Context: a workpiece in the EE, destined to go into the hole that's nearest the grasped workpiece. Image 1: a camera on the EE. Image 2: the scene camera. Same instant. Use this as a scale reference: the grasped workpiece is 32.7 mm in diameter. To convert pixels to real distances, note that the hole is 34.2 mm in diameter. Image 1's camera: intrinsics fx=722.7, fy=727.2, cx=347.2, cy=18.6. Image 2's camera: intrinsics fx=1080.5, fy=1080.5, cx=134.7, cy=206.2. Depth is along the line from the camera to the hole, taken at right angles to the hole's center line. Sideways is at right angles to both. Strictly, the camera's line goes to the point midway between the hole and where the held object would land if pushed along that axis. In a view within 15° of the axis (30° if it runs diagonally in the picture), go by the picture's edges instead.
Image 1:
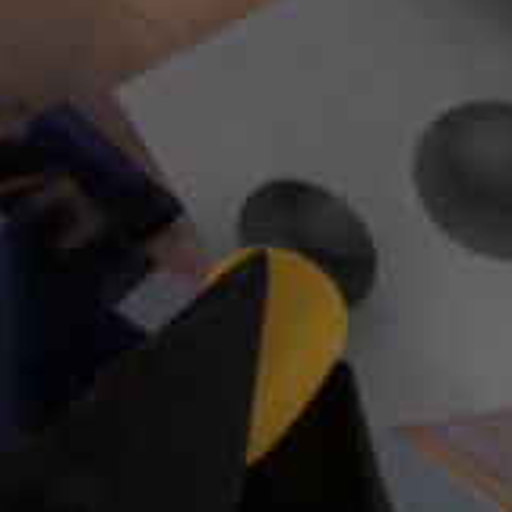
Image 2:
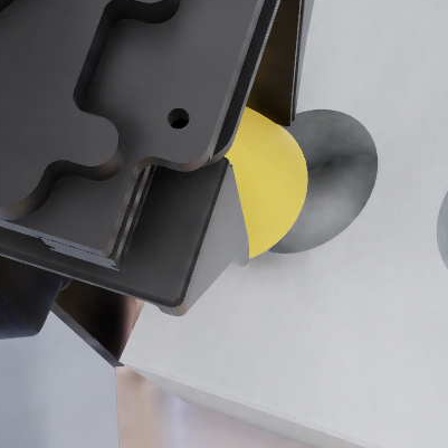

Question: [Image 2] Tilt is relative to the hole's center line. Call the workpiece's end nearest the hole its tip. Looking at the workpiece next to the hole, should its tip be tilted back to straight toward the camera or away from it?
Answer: Its tip should be tilted back toward the camera.

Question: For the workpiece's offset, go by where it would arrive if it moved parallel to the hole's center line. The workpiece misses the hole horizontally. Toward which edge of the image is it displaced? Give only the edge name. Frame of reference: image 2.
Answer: left

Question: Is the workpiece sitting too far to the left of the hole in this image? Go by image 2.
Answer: Yes
